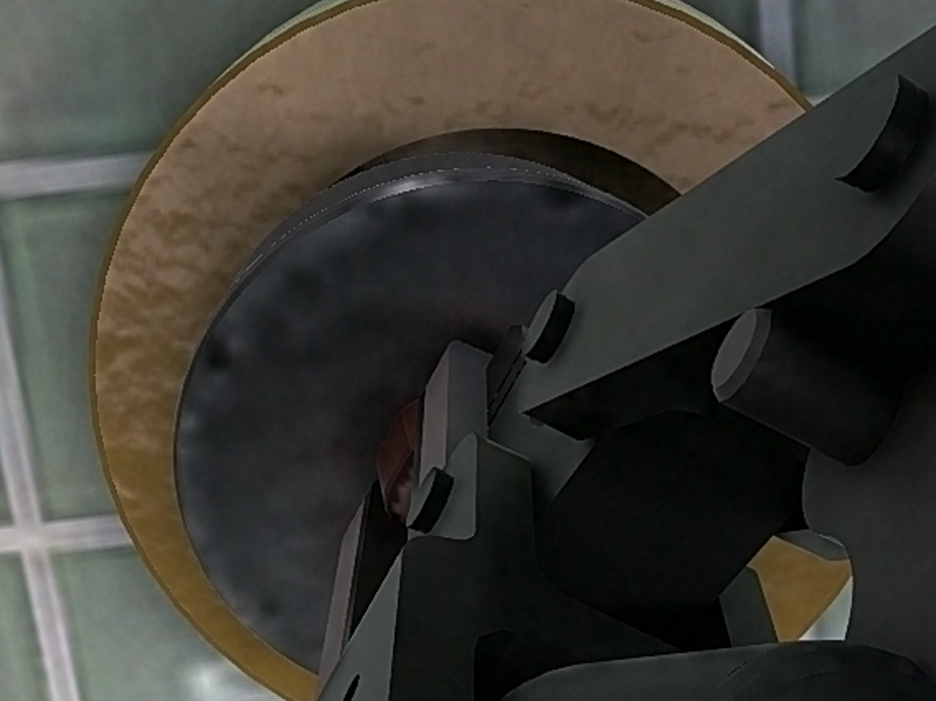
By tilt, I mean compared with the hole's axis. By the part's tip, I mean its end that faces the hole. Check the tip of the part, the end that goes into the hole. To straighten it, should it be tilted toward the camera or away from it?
Away from it

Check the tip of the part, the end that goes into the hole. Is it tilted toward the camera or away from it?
Toward the camera

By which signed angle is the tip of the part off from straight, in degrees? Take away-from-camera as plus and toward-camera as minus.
-6.8°

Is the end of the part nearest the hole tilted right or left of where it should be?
left

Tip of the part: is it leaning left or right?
Left.

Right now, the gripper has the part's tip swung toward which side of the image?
Left

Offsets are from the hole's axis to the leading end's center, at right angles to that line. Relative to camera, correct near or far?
Far

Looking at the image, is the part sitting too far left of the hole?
Yes
